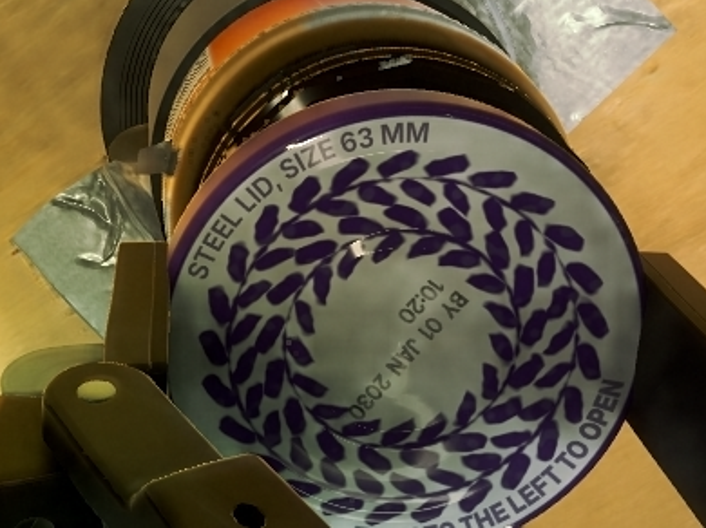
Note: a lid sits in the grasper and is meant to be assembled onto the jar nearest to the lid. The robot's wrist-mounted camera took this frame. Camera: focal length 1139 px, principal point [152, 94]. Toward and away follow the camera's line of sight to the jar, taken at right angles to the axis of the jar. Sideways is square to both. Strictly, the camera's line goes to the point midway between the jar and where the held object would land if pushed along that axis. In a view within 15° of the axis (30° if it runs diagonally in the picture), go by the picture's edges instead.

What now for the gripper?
Swing the lid's back end 4° nearer to the camera, pivoting on its leading end. Shift the lid 5 mm to the right and 3 mm nearer to the camera. Then guide it straight on.
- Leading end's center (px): [388, 314]
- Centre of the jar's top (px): [402, 265]
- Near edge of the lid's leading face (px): [278, 118]
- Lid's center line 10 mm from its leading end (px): [403, 345]
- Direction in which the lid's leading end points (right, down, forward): [-0.01, -0.23, 0.97]
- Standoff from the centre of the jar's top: 6 mm
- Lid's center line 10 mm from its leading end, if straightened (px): [401, 341]
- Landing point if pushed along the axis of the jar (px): [380, 298]
